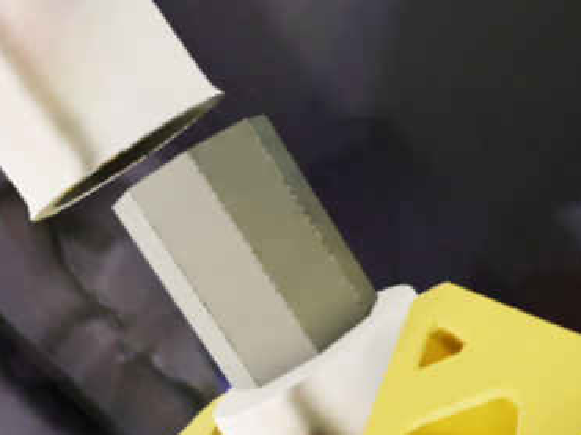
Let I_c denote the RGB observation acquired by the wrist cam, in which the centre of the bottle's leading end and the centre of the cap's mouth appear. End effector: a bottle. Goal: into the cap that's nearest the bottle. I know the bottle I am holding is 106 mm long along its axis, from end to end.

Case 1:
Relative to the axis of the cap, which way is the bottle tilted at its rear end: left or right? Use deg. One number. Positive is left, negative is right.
3
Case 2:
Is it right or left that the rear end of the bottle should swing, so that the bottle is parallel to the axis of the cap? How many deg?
3° right
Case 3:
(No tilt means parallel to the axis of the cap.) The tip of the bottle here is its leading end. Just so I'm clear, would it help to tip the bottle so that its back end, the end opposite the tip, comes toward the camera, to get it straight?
No
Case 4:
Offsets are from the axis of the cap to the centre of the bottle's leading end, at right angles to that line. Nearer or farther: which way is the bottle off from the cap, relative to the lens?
Nearer
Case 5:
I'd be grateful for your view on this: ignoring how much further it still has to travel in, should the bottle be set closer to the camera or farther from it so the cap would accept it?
farther
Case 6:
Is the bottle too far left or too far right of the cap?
right
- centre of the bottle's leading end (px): (189, 159)
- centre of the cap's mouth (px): (131, 156)
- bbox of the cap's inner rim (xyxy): [53, 105, 205, 208]
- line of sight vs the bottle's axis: 84°
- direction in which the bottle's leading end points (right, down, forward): [-0.53, -0.84, -0.13]
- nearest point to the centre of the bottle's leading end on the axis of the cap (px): (153, 186)
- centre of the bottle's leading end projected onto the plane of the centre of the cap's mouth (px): (166, 127)
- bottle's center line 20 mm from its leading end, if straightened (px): (304, 321)
